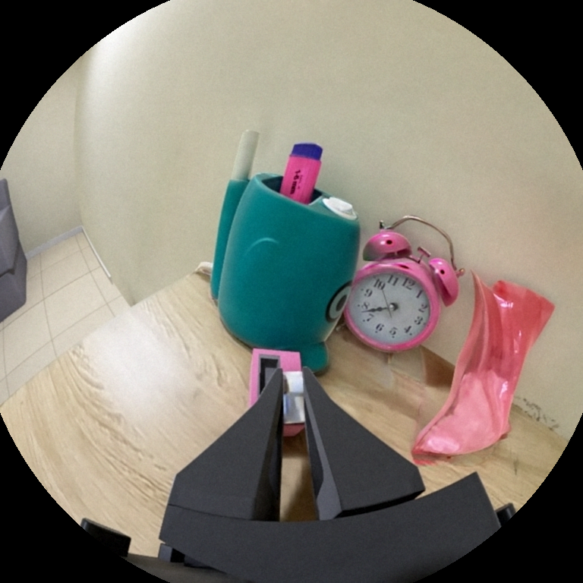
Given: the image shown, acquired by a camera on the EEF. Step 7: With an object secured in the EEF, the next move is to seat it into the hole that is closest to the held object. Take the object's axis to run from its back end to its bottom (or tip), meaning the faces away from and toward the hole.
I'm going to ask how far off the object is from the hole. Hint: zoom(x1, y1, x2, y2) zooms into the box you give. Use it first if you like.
zoom(210, 330, 380, 500)
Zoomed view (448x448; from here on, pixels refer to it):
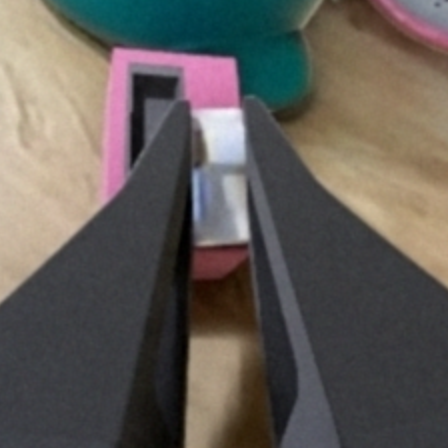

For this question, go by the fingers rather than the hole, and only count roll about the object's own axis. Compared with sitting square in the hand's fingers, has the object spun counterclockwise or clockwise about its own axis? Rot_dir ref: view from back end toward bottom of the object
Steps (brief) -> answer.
Across its bottom, its midline runs from (189, 181) to (240, 180)
Square in the fingers, that would run from (189, 181) to (240, 181)
So it's rolled about 2° counterclockwise
Final answer: Counterclockwise

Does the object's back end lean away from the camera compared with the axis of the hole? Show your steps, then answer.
If it were straight, the object would be seen about 25° from end-on
It's seen about 14° from end-on
Its back end leans 25 - 14 = 11° toward the camera, so its bottom points away from the camera
Final answer: No

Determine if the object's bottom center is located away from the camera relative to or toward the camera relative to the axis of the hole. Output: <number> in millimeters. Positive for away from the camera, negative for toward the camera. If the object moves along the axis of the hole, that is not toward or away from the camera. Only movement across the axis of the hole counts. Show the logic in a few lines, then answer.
Bottom at (215, 181), hole at (155, 125)
Gap along the axis ≈ 8.9 mm
Pushed straight in, it lands at (205, 196)
Its miss has a component of 45.6 px toward the camera
Scale that way ≈ 4.07 px/mm
Offset = 45.6 / 4.07 = 11.2 mm
Final answer: -11.2

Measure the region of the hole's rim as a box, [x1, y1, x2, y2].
[129, 72, 182, 182]

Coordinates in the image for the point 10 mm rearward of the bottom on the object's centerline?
(222, 170)

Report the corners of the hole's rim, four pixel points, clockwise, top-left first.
(132, 72), (179, 76), (182, 182), (129, 179)

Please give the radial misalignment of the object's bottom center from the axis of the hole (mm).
19.6 mm
